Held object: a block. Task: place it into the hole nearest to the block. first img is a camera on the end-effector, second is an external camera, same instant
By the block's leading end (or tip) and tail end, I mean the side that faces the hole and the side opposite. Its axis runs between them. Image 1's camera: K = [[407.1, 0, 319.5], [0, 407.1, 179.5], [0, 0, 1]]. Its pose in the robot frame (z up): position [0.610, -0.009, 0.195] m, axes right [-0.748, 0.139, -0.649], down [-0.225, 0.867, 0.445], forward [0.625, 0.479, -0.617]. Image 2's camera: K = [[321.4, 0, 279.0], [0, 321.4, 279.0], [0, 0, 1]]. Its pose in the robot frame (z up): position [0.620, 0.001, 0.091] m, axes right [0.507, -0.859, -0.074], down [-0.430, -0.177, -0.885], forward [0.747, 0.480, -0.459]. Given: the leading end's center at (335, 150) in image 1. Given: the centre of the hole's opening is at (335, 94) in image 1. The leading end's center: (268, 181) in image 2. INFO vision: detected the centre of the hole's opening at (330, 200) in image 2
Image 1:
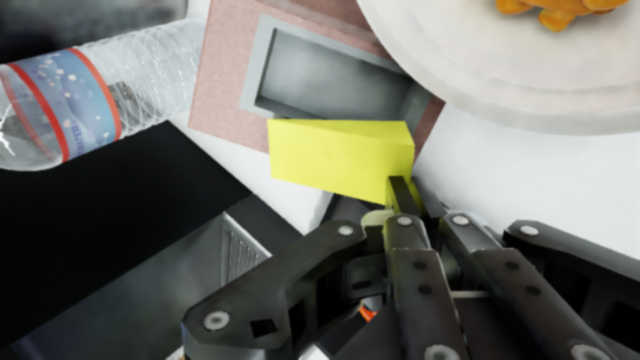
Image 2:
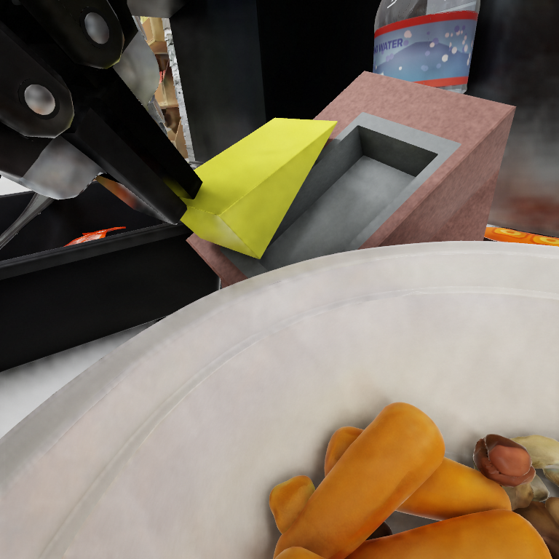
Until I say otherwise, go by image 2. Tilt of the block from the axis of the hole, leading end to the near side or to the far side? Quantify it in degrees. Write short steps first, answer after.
Leading end at (268, 181)
20 mm back along its center line: (243, 141)
If it were straight, that would be at (244, 138)
The difference has a component of 1.6 px to the near side
At about 1.78 px/mm, that's 1.6 / 1.78 = 0.9 mm
Its tail end leans asin(0.9 / 20) = 3° that way, so its leading end points to the far side
Final answer: 3° to the far side
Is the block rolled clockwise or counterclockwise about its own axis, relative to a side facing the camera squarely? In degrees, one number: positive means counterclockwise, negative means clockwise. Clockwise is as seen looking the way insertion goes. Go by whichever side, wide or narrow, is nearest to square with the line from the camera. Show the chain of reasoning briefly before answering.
Across its leading end, its midline runs from (228, 248) to (304, 120)
Square to the camera, that would run from (203, 225) to (338, 134)
So it's rolled about 35° counterclockwise
Final answer: 35
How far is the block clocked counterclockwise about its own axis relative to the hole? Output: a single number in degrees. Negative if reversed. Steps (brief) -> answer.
Across its leading end, its midline runs from (228, 248) to (304, 120)
Matched to the hole, that would run from (212, 238) to (323, 124)
So it's rolled about 18° counterclockwise
Final answer: 18
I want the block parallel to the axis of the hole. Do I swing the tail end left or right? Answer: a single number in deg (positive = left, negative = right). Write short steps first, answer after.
Leading end at (268, 181)
20 mm back along its center line: (243, 141)
If it were straight, that would be at (244, 138)
The difference has a component of 2.1 px left
At about 3.05 px/mm, that's 2.1 / 3.05 = 0.7 mm
Its tail end leans asin(0.7 / 20) = 2° that way, so its leading end points right
Final answer: -2
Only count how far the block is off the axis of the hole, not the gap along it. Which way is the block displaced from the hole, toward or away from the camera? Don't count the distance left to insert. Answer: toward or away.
away
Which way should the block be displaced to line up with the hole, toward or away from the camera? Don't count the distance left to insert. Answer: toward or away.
toward
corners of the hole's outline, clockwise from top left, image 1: (273, 27), (422, 81), (389, 152), (253, 105)
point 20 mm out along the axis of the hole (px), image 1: (333, 109)
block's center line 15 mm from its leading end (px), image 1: (335, 165)
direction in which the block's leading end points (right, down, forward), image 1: [0.02, -0.48, 0.87]
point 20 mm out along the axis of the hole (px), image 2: (314, 158)
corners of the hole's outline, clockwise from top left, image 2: (236, 241), (357, 124), (438, 154), (296, 296)
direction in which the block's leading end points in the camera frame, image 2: [0.38, 0.40, 0.83]
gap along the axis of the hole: 5.9 mm
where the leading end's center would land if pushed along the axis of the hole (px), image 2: (274, 191)
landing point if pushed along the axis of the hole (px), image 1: (335, 145)
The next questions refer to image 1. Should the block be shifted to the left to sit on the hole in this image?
Yes
